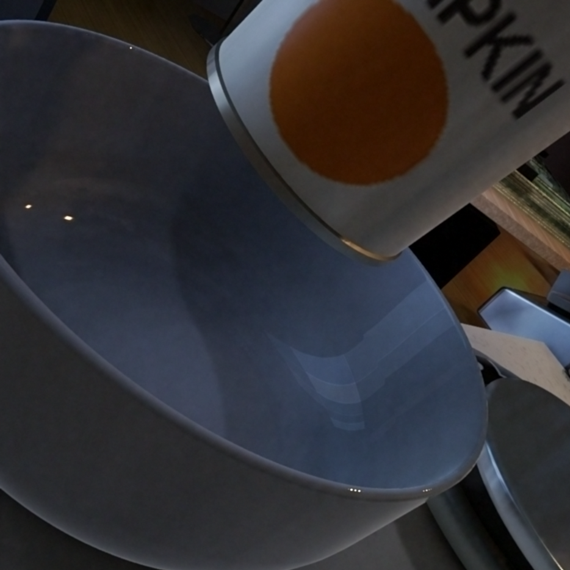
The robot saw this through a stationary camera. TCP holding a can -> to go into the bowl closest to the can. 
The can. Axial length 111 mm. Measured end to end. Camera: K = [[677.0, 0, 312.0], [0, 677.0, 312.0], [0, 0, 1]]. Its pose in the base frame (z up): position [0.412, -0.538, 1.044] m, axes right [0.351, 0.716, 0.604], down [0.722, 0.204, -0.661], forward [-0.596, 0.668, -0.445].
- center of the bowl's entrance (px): [258, 227]
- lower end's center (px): [310, 153]
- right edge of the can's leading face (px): [395, 253]
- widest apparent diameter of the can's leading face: 278 px
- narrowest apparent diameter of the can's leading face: 90 px
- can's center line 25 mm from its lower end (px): [379, 94]
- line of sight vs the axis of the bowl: 66.0 deg
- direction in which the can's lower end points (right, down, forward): [-0.73, 0.52, 0.45]
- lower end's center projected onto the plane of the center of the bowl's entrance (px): [260, 217]
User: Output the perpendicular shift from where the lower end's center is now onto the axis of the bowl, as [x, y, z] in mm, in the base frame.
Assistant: [6.5, -3.6, 0.0]
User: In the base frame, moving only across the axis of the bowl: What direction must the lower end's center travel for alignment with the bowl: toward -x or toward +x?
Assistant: +x
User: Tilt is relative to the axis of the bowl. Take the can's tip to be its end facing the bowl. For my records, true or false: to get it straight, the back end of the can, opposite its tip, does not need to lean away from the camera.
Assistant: False
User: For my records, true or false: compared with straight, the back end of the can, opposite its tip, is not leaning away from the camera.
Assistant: True
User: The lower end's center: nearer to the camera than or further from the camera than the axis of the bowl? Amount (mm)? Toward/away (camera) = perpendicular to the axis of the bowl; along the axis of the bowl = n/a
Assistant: 7.3 mm further
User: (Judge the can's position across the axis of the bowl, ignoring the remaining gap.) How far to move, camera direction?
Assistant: 7.3 mm toward the camera.
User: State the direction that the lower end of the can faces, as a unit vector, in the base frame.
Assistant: [-0.15, -0.11, -0.98]
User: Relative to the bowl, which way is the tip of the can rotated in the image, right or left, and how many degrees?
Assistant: Left, 10.4 degrees
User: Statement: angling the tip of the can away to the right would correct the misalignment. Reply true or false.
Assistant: true
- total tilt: 10.7 deg
